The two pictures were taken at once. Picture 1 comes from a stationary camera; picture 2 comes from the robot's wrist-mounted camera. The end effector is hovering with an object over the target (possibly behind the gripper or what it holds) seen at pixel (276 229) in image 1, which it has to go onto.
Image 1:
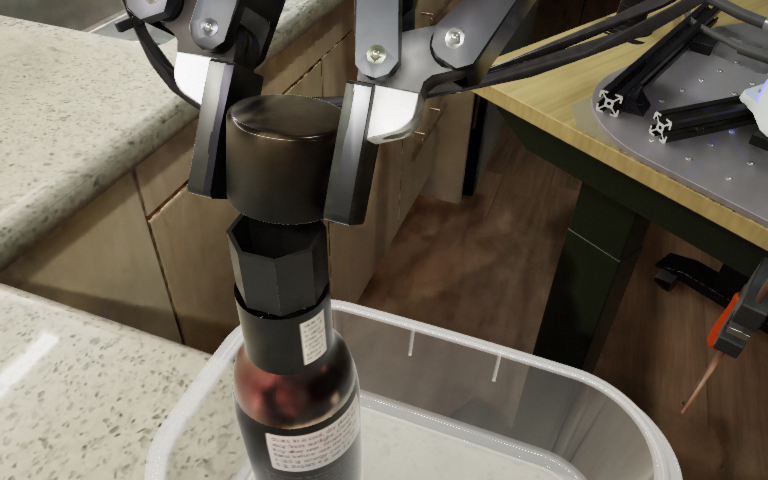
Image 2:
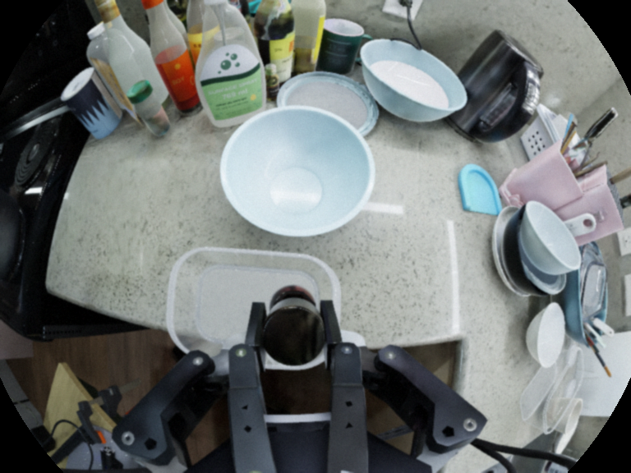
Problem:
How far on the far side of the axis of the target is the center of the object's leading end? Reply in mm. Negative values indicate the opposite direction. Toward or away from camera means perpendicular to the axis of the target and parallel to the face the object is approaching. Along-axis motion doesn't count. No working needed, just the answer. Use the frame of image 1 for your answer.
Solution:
6
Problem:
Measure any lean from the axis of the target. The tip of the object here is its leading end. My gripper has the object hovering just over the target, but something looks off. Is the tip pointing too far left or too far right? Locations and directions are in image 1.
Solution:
Too far left.
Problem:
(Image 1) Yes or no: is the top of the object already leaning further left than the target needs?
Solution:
no
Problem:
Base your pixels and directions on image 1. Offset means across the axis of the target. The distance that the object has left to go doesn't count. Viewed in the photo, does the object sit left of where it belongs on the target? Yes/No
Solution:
No
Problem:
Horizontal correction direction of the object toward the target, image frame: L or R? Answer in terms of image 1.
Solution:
L
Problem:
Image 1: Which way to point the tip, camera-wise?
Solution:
Away from the camera.
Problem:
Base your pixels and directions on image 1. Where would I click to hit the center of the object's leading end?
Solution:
[286, 196]
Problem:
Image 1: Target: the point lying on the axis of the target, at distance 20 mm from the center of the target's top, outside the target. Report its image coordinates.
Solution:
[269, 172]
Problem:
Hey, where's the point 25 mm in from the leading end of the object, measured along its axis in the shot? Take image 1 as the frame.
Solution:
[288, 115]
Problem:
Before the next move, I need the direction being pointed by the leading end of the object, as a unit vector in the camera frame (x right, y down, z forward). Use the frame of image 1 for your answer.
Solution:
[-0.11, 0.85, 0.52]
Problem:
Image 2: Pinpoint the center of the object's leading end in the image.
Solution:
[294, 324]
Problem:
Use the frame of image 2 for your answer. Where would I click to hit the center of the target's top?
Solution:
[294, 312]
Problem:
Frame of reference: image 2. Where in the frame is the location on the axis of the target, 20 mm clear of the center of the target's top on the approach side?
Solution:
[295, 313]
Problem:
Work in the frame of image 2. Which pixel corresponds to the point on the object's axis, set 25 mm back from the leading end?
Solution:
[293, 337]
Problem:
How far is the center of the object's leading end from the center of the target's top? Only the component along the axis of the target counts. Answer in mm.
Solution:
7 mm
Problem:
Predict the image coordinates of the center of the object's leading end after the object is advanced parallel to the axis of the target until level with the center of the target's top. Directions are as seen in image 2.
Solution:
[294, 323]
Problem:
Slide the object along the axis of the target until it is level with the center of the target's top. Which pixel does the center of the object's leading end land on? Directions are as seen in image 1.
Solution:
[288, 214]
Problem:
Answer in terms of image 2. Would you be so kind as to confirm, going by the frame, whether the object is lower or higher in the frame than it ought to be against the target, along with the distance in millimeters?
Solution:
Lower, 8 mm
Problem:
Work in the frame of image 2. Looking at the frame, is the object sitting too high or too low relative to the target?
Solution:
Too low
